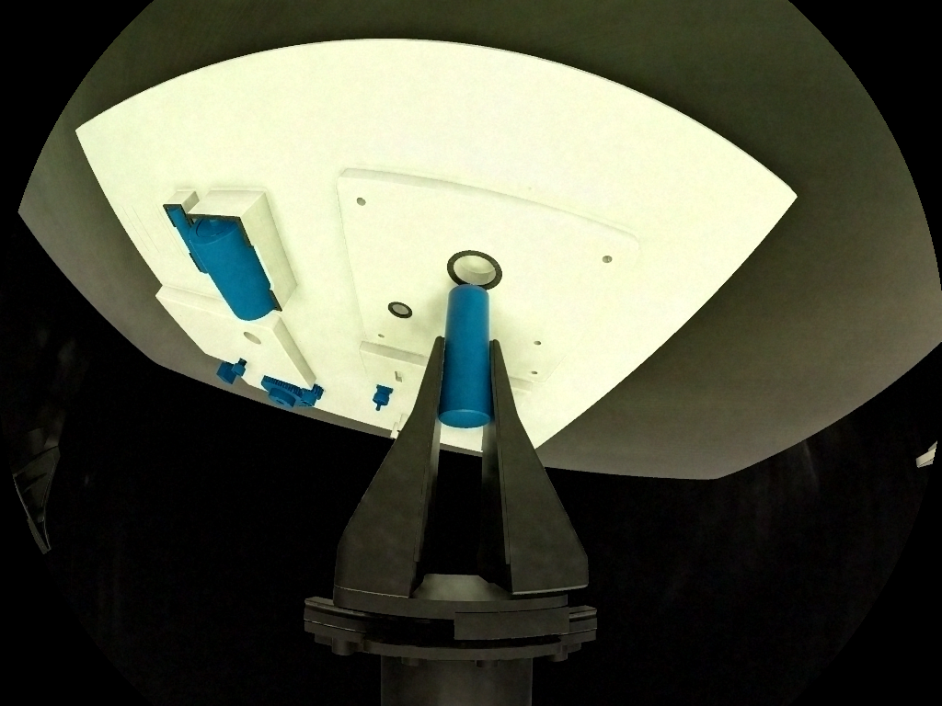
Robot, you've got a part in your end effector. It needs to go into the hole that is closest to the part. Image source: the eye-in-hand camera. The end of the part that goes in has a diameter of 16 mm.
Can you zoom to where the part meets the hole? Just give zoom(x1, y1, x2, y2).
zoom(360, 200, 600, 440)
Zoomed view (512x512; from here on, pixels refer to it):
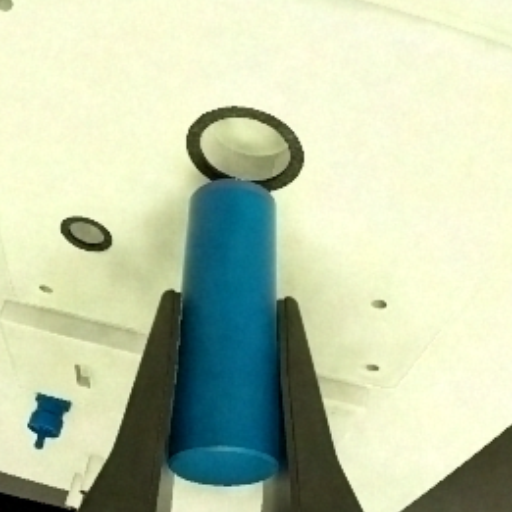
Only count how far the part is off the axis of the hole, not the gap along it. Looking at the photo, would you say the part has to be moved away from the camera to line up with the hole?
No
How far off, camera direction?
3.5 mm too far from the camera.
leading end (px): x=232, y=206
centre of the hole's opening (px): x=244, y=152
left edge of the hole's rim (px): x=199, y=140
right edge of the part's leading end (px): x=275, y=212
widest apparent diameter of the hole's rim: 92 px
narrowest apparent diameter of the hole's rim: 64 px
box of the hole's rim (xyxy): [200, 117, 290, 184]
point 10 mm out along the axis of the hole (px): x=233, y=191
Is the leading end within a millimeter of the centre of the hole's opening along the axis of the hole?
no
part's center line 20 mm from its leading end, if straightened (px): x=208, y=297
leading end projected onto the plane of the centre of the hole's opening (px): x=243, y=165
